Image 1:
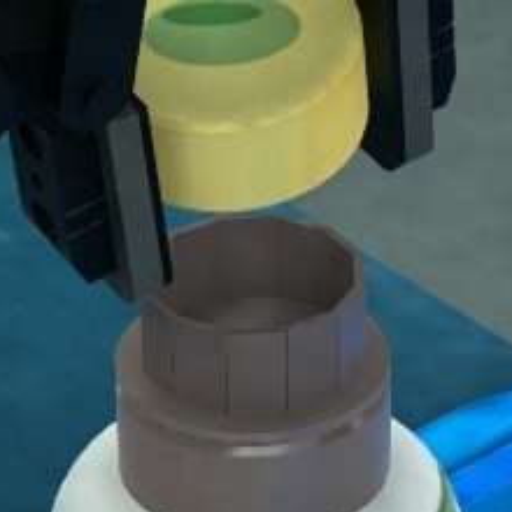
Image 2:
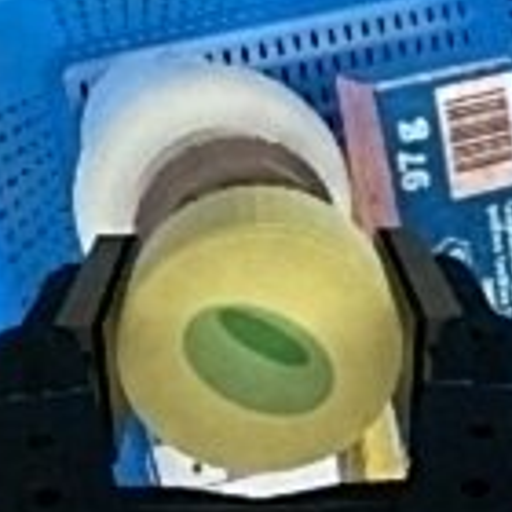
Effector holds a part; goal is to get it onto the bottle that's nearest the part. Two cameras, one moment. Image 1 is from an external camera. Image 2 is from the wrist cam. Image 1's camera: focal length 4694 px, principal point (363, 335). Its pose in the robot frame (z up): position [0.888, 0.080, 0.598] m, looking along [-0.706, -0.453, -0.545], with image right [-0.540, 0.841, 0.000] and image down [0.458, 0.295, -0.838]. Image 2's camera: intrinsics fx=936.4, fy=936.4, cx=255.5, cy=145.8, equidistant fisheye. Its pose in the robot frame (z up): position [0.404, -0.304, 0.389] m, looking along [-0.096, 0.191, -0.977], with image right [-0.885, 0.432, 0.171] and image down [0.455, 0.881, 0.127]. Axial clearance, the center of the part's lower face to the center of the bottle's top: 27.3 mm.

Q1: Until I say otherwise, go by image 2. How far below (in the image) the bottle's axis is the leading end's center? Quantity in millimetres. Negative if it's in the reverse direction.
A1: +0.4
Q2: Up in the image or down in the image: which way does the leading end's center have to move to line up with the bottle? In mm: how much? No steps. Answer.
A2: Up, 0.4 mm
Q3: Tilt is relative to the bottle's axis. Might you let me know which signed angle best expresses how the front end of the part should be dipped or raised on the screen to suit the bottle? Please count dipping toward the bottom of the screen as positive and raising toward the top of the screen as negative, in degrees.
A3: +9°
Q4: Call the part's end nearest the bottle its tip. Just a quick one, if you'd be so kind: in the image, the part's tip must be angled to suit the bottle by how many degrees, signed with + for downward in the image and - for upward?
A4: +9°
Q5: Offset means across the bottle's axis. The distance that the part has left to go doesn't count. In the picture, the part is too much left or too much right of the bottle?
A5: Too much left
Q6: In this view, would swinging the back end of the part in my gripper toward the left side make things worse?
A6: Yes
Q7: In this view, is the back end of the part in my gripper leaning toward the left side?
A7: Yes
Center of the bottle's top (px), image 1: (252, 272)
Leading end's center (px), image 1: (231, 121)
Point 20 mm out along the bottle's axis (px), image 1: (250, 157)
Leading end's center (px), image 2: (258, 305)
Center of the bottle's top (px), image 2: (250, 259)
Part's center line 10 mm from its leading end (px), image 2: (258, 335)
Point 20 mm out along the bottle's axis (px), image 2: (270, 289)
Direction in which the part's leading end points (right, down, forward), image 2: [-0.01, -0.28, 0.96]
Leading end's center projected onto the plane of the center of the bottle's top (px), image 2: (232, 262)
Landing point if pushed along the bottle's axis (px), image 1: (234, 279)
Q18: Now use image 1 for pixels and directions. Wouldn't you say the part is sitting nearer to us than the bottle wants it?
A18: Yes
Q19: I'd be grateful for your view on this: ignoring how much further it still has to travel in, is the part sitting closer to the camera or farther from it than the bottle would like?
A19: closer
